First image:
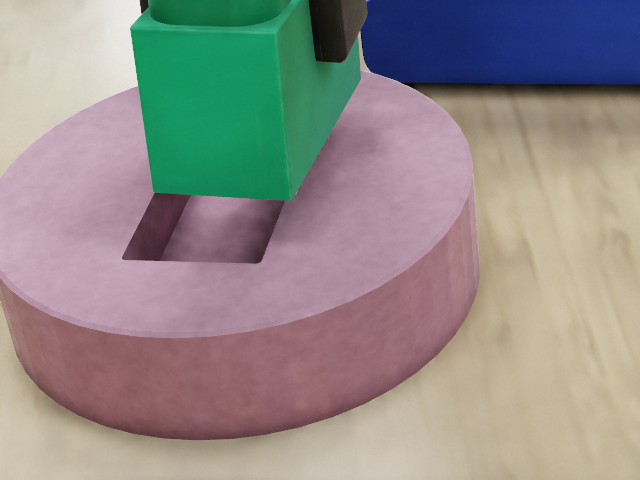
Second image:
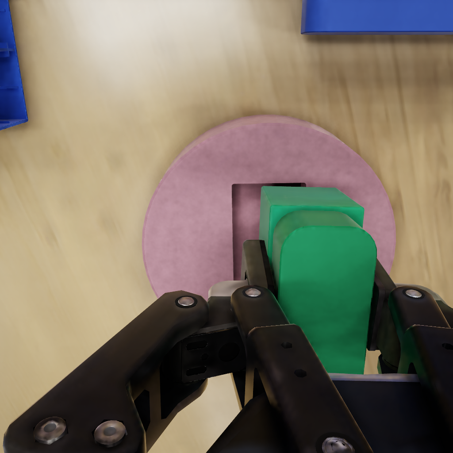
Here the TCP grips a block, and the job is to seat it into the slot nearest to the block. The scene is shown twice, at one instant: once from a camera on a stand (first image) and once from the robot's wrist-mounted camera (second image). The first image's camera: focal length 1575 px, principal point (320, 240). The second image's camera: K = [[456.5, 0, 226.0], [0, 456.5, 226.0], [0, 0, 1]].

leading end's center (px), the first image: (263, 132)
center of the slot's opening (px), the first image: (226, 180)
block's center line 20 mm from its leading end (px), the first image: (255, 50)
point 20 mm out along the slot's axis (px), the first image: (212, 106)
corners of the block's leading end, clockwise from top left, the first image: (239, 73), (362, 78), (291, 201), (151, 193)
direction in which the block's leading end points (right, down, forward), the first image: [0.07, 0.87, 0.49]
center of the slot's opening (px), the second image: (268, 251)
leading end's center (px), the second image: (294, 260)
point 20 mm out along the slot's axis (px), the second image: (271, 271)
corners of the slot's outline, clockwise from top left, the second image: (231, 183), (306, 182), (300, 312), (233, 313)
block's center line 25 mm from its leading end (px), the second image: (304, 281)
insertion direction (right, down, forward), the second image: [0.02, -0.35, 0.94]
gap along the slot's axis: 12.5 mm
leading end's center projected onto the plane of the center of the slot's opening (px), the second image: (291, 248)
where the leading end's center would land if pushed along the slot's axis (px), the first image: (270, 178)

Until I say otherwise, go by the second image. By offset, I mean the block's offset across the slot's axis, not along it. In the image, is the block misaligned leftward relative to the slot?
No

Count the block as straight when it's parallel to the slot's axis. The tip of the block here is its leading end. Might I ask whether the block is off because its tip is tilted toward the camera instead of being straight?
No

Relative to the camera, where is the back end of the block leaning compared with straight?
Toward the camera

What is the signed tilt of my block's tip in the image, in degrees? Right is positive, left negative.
-3°

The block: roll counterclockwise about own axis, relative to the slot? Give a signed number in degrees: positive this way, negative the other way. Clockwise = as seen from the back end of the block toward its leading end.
-3

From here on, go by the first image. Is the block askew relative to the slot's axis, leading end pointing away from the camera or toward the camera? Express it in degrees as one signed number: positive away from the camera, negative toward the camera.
-5

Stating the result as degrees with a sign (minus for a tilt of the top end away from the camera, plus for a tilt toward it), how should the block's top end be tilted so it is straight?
+5°
